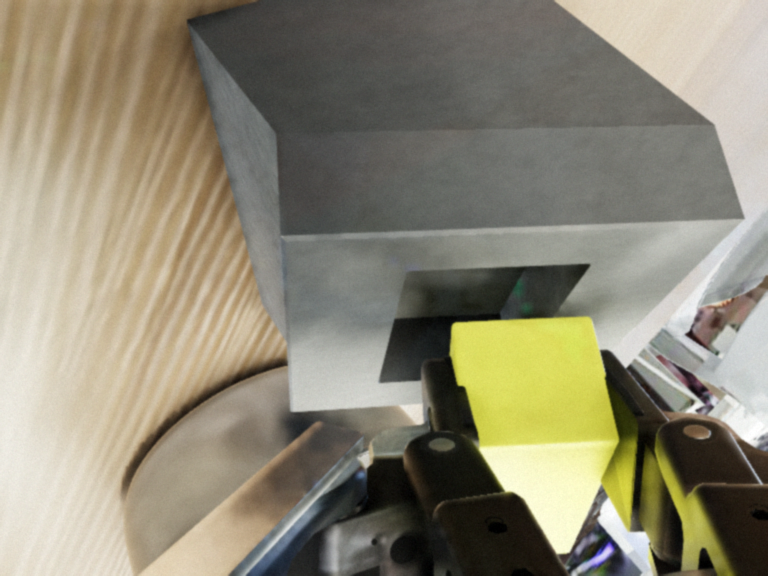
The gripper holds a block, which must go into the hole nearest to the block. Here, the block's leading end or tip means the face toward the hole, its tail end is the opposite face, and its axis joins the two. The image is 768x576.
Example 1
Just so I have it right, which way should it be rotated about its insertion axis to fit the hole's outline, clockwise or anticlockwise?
Clockwise

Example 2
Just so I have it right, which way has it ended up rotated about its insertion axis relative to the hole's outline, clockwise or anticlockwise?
Anticlockwise

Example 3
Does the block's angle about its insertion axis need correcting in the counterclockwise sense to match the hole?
No.

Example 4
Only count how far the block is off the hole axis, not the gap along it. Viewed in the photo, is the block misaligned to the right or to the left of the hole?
Right

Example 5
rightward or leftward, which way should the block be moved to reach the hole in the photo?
leftward

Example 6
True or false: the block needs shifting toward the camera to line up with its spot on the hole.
True

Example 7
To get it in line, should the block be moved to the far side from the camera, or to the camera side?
To the camera side, 19.6 mm.

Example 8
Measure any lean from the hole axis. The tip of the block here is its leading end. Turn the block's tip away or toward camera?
toward

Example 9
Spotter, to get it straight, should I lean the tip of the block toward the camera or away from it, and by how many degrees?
Toward the camera, 14.1°
